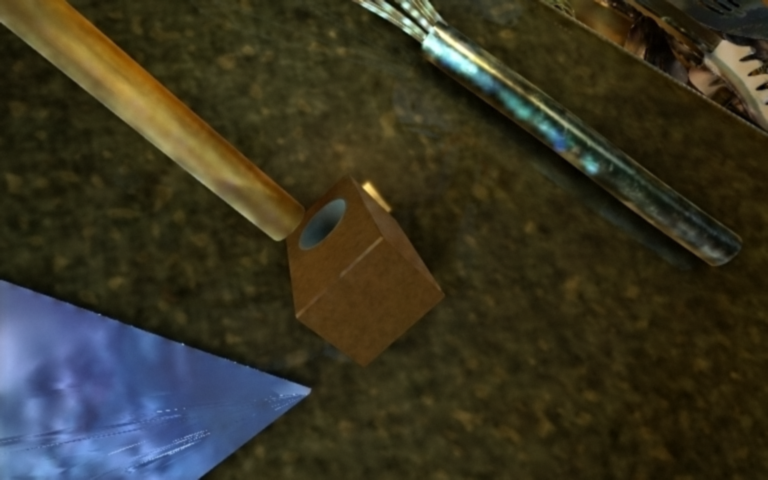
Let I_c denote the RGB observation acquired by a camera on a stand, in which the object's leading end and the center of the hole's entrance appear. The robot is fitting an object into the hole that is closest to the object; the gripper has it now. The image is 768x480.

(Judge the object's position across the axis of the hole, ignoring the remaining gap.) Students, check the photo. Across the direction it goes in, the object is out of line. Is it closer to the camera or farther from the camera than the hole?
Farther

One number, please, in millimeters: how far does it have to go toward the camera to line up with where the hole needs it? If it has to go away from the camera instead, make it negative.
+5 mm

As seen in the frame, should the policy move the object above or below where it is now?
Above

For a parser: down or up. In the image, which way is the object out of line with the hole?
down

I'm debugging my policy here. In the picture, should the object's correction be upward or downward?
Upward
